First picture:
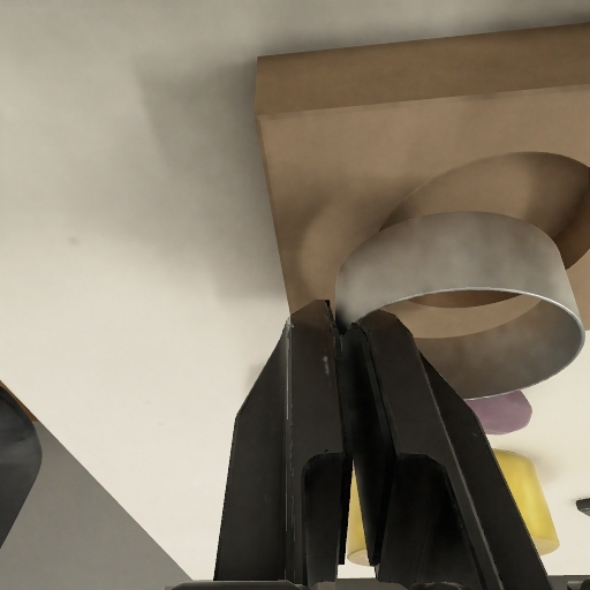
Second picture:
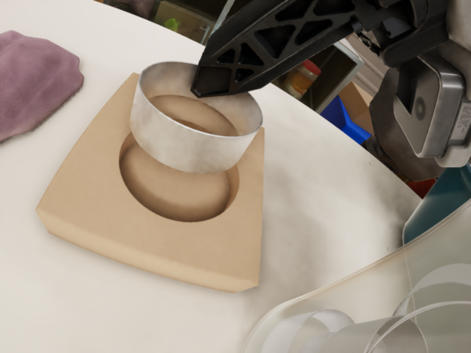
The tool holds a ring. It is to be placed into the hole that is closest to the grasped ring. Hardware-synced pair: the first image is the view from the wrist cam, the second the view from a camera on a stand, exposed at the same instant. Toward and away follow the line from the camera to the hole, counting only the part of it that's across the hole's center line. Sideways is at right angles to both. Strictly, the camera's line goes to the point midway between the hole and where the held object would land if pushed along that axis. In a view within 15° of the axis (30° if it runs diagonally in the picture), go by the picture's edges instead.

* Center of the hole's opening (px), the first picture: (484, 244)
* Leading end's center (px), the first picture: (442, 286)
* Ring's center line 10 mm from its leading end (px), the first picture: (447, 325)
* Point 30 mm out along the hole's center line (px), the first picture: (525, 361)
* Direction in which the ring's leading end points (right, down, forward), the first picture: [0.07, -0.82, 0.57]
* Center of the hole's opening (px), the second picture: (182, 163)
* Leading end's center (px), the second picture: (189, 127)
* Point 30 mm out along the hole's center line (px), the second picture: (210, 106)
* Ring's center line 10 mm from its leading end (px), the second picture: (197, 108)
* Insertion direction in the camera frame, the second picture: [-0.44, 0.54, 0.71]
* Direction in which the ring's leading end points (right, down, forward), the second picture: [-0.42, 0.62, 0.66]
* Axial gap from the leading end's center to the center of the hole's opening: 0.009 m
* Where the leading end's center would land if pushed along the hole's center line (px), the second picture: (182, 142)
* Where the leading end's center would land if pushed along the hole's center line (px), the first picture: (434, 256)
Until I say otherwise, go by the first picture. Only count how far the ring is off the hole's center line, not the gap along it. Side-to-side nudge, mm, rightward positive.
11 mm
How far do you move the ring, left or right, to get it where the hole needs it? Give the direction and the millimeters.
11 mm right
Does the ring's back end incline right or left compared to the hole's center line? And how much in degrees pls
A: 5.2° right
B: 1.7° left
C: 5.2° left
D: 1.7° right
C
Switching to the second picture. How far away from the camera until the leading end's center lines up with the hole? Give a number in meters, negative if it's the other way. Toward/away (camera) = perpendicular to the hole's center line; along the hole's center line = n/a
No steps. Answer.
-0.010
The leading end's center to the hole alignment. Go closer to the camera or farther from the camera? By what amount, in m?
0.010 m closer
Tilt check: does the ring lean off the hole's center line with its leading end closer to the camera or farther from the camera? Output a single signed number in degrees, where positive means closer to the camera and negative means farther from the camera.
4.8
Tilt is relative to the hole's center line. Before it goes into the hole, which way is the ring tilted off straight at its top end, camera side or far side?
Far side
